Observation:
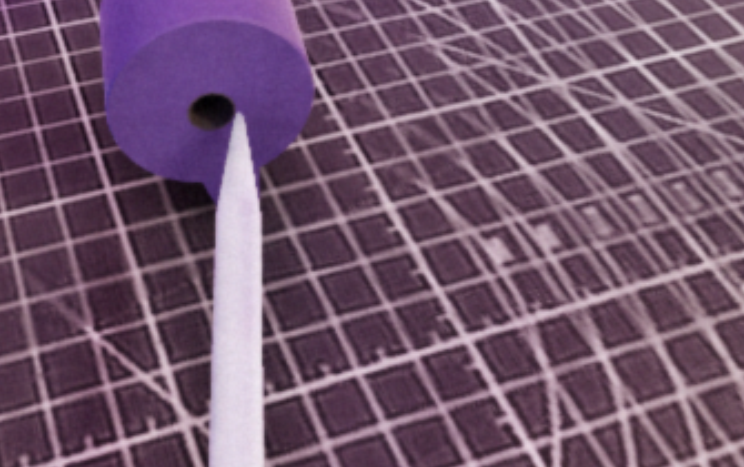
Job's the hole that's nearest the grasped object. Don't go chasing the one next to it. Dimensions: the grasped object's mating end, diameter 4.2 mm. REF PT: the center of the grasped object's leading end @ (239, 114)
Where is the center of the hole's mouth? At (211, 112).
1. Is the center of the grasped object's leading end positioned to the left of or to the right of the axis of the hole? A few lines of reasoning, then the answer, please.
Leading end at (239, 114), hole at (211, 112)
Gap along the axis ≈ 0.8 mm
Pushed straight in, it lands at (238, 110)
Its miss has a component of 26.6 px to the right
Scale that way ≈ 6.59 px/mm
Offset = 26.6 / 6.59 = 4.0 mm
Answer: right
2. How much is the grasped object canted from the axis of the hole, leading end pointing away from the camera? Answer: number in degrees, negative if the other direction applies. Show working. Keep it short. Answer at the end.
If it were straight, the grasped object would be seen about 44° from end-on
It's seen about 46° from end-on
Its rear end leans 46 - 44 = 2° further from the camera, so its leading end points nearer to the camera
Answer: -2
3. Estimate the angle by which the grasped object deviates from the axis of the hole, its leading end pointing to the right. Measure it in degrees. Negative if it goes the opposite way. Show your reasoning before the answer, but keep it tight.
Leading end at (239, 114)
50 mm back along its center line: (236, 433)
If it were straight, that would be at (303, 422)
The difference has a component of 67.6 px to the left
At about 8.55 px/mm, that's 67.6 / 8.55 = 7.9 mm
Its rear end leans asin(7.9 / 50) = 9° that way, so its leading end points to the right
Answer: 9
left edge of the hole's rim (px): (189, 116)
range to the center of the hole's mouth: 10.5 cm
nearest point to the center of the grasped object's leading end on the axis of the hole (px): (212, 115)
